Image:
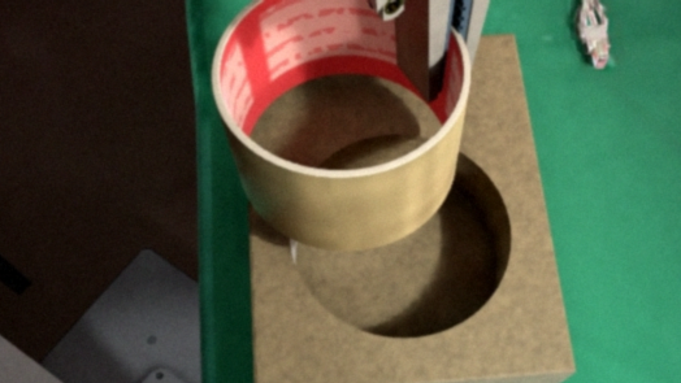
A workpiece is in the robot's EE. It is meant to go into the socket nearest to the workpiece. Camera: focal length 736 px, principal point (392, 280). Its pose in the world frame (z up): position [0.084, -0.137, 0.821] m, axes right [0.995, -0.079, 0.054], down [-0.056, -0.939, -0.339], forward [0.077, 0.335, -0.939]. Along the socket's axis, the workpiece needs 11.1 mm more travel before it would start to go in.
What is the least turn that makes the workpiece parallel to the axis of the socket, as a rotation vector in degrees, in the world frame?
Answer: [5, 2, 0]

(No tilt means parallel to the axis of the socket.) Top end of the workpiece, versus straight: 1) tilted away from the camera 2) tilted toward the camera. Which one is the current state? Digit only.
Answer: 1

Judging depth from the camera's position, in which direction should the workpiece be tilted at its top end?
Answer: Toward the camera's position

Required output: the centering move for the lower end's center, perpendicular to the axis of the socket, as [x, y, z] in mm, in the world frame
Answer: [18.7, -27.2, 0.0]

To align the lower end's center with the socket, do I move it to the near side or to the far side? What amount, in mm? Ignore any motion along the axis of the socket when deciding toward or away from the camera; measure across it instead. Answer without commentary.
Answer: 24 mm to the near side

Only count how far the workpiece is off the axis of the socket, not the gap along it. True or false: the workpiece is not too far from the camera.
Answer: False

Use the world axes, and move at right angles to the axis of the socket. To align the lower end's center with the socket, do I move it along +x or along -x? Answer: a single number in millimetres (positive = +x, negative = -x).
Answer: 19

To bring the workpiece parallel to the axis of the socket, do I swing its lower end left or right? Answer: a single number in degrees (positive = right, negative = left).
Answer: -2

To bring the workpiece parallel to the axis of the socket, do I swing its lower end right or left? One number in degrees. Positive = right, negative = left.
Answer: -2
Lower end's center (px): (347, 155)
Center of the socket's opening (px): (401, 231)
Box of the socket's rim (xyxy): [289, 134, 510, 338]
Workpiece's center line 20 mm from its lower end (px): (345, 122)
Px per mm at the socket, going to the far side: 2.4
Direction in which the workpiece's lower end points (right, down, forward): [-0.02, 0.41, 0.91]
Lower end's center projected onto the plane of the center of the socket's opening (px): (347, 169)
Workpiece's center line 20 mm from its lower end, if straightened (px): (347, 126)
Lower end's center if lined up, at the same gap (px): (403, 218)
